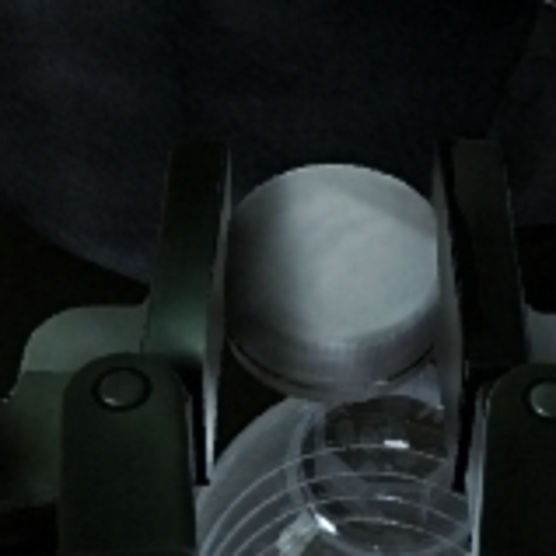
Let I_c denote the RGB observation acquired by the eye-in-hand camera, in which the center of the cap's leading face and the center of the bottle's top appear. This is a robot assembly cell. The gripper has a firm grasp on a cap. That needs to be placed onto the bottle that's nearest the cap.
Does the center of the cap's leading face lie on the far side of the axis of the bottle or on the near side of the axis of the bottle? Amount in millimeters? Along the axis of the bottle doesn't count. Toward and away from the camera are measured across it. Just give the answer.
far side, 0.1 mm
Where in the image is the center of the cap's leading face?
(333,306)
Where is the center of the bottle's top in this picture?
(393,421)
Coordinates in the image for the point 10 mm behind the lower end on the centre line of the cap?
(335,257)
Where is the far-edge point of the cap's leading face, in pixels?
(340,217)
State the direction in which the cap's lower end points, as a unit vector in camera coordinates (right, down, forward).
[0.03, 0.64, 0.76]
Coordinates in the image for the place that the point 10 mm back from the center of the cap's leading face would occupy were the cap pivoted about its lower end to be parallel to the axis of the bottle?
(335,257)
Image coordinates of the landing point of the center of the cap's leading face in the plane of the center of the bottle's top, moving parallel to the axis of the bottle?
(330,416)
